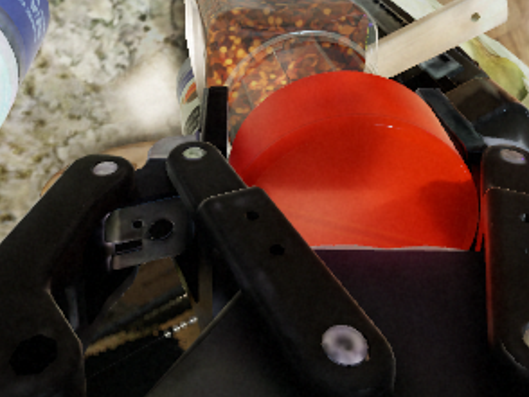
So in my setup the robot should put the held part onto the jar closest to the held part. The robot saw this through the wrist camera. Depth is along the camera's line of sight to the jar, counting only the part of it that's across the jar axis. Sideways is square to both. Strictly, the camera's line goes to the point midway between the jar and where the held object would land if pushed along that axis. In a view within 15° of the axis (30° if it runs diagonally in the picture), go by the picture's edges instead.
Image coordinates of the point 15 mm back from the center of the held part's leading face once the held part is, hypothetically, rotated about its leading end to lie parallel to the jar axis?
(358, 207)
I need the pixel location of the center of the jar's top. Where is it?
(322, 148)
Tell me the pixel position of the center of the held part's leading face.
(336, 167)
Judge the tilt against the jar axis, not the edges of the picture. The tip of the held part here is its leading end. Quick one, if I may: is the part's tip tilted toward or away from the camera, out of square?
Away
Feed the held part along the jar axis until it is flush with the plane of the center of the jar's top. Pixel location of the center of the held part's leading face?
(322, 140)
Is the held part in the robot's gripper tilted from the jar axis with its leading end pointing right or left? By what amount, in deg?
9° right
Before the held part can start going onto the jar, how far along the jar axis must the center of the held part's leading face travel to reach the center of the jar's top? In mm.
12.3 mm
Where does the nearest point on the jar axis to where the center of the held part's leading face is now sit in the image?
(336, 175)
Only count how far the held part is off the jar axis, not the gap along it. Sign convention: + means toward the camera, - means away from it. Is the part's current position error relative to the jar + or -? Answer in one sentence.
The error is +.
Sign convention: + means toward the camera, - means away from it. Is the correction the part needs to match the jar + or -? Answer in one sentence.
The correction is -.
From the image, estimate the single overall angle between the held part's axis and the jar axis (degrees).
10
